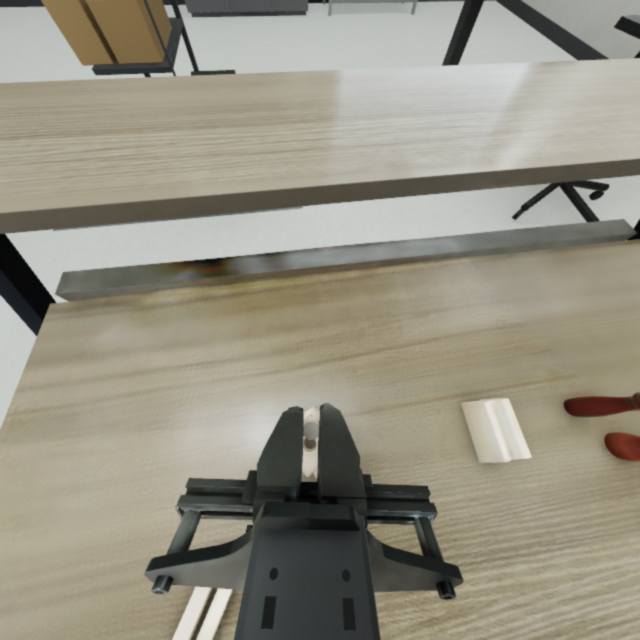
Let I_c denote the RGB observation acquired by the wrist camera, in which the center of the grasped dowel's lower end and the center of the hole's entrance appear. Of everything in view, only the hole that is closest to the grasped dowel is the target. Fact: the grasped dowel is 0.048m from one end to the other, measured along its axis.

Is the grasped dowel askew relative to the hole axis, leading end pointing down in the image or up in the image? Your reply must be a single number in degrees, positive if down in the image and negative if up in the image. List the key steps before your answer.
Leading end at x=311, y=425
30 mm back along its center line: x=311, y=428
If it were straight, that would be at x=310, y=425
The difference has a component of 2.9 px down in the image
At about 1.82 px/mm, that's 2.9 / 1.82 = 1.6 mm
Its rear end leans asin(1.6 / 30) = 3° that way, so its leading end points up in the image
So: -3

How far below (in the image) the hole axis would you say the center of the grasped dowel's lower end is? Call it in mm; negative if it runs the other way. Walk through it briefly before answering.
Leading end at x=311, y=425, hole at x=309, y=444
Gap along the axis ≈ 1.4 mm
Pushed straight in, it lands at x=311, y=425
Its miss has a component of 18.4 px up in the image
Scale that way ≈ 1.55 px/mm
Offset = 18.4 / 1.55 = 11.9 mm
So: -11.9

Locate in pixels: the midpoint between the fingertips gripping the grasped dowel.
x=311, y=416

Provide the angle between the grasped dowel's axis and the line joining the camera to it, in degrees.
3

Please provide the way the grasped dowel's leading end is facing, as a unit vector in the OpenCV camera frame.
[-0.04, 0.37, 0.93]

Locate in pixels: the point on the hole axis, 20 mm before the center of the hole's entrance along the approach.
x=309, y=446

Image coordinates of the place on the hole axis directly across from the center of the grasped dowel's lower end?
x=309, y=444

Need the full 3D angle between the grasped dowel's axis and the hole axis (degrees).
3
